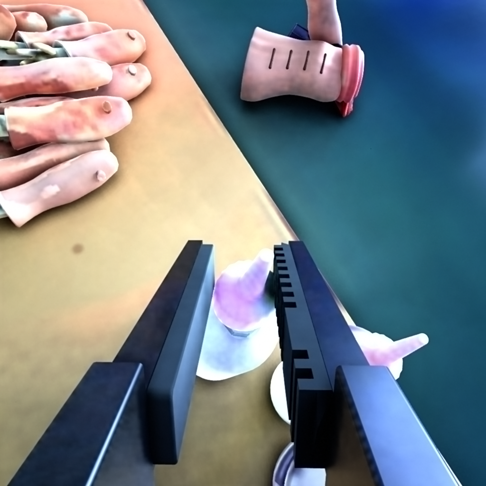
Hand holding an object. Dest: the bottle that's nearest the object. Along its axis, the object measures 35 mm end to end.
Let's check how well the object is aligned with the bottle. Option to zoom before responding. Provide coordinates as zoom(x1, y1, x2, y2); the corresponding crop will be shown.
zoom(150, 240, 310, 400)
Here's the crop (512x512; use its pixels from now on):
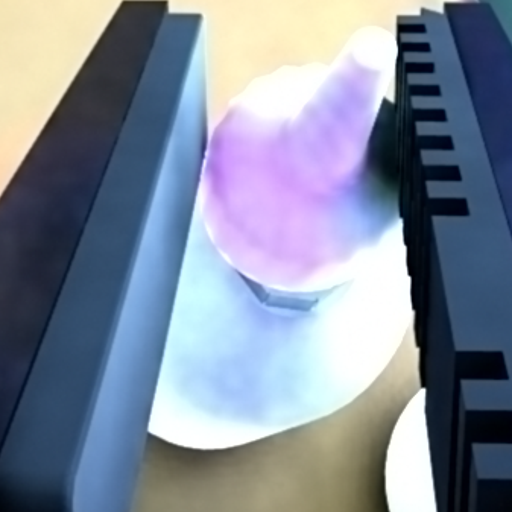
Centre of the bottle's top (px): (299, 238)
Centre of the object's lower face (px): (296, 194)
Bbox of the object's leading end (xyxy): [198, 100, 393, 294]
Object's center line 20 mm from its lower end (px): (329, 122)
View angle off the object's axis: 16 deg

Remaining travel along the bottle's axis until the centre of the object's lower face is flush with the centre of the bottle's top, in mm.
Hard to tell when looking along the axis: about 18 to 32 mm. A look from the side would help.
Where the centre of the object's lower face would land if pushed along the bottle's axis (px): (273, 253)
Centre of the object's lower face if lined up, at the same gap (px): (327, 176)

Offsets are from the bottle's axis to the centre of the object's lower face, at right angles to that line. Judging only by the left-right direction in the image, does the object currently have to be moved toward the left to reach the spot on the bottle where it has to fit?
No

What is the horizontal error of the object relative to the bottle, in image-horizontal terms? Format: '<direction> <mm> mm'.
left 2.6 mm

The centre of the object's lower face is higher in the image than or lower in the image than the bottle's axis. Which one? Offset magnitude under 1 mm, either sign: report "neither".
Lower
